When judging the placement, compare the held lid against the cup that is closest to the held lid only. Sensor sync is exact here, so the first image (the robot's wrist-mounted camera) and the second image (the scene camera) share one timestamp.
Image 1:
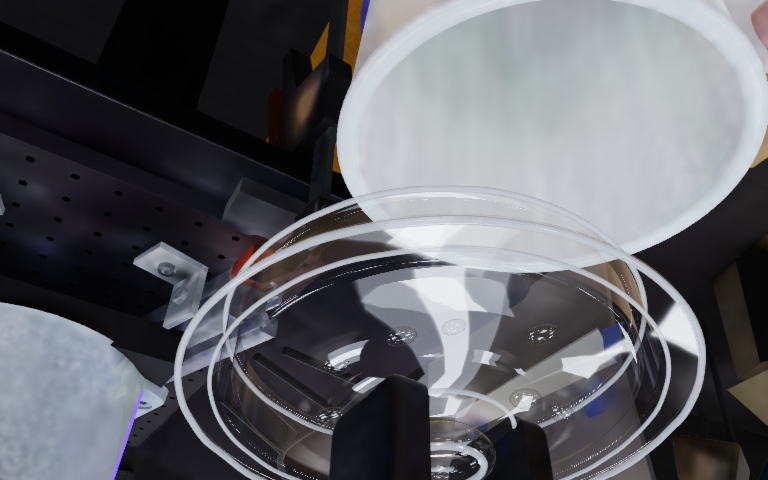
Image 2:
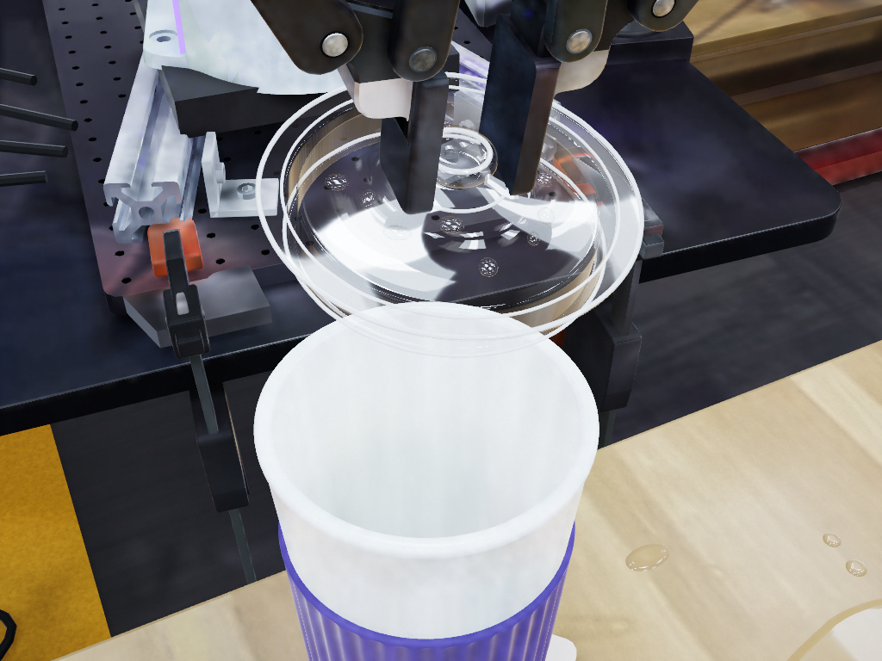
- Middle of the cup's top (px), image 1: [542, 161]
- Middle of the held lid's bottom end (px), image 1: [432, 340]
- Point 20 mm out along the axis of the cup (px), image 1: [550, 235]
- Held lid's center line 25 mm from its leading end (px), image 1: [439, 457]
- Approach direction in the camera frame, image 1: [0.05, -0.81, 0.59]
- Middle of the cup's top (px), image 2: [426, 410]
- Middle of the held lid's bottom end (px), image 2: [446, 233]
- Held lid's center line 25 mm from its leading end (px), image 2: [457, 156]
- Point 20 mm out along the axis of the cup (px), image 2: [426, 354]
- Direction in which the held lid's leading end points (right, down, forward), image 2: [-0.10, 0.65, 0.76]
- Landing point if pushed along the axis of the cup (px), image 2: [444, 345]
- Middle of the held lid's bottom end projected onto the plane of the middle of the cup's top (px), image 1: [434, 190]
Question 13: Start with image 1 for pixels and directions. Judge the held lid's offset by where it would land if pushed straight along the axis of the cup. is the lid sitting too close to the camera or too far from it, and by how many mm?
too far from the camera, 7.8 mm
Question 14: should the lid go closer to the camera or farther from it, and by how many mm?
closer to the camera, 7.8 mm
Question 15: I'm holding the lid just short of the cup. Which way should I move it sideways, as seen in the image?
Right.
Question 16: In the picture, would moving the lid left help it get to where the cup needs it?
No
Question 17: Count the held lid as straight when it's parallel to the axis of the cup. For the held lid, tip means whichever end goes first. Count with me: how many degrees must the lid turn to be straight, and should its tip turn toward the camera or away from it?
8.6 degrees, toward the camera.
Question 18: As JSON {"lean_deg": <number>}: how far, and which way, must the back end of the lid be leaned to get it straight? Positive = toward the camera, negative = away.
{"lean_deg": -8.6}
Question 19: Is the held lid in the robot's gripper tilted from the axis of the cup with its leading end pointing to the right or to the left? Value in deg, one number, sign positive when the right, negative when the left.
-4.2
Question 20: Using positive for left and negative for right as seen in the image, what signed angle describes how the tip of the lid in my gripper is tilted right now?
4.2°
